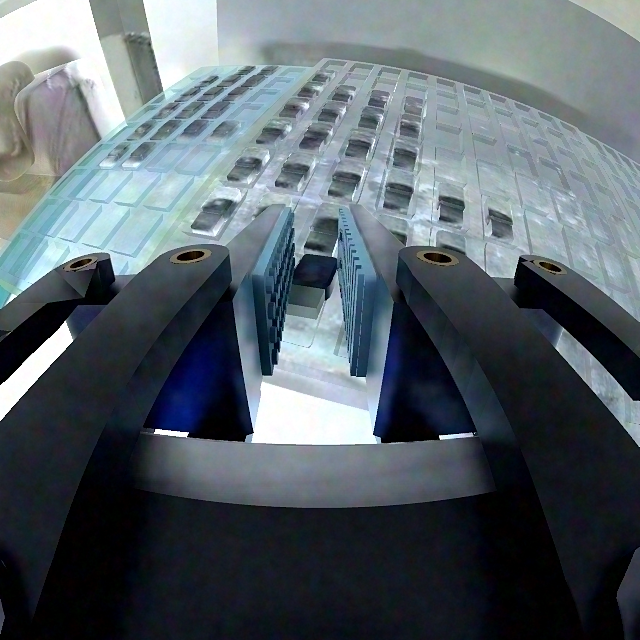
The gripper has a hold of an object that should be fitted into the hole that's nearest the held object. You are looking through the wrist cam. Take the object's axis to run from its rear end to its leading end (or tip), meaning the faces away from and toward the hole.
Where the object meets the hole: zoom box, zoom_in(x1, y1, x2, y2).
zoom_in(240, 230, 410, 400)
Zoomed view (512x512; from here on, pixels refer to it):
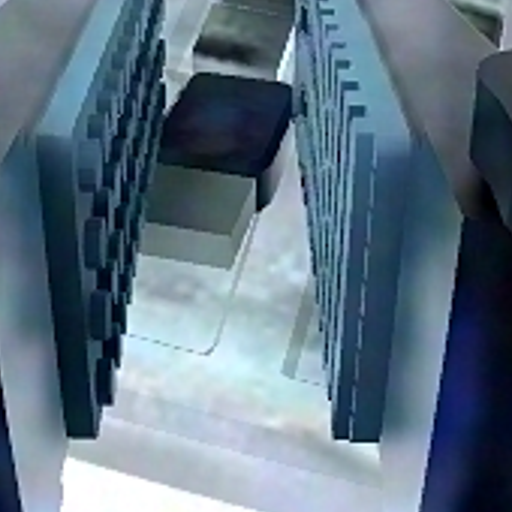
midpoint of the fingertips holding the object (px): (229, 30)
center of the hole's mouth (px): (177, 210)
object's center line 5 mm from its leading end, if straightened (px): (213, 164)
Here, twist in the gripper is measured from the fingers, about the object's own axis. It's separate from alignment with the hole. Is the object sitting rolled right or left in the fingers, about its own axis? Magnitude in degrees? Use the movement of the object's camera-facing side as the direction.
left, 15 deg
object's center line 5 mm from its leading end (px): (213, 153)
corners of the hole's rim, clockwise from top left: (147, 88), (290, 120), (214, 356), (52, 312)
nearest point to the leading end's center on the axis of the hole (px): (174, 174)
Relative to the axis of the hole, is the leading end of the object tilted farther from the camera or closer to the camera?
closer
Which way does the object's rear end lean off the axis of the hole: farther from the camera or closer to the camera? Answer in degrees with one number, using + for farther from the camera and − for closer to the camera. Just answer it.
20
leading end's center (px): (214, 189)
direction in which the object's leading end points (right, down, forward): [0.00, 0.75, 0.66]
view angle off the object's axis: 53 deg
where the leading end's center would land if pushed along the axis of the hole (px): (214, 224)
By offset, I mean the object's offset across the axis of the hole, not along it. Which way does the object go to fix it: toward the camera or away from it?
Away from the camera, 2 mm.
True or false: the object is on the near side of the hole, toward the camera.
True
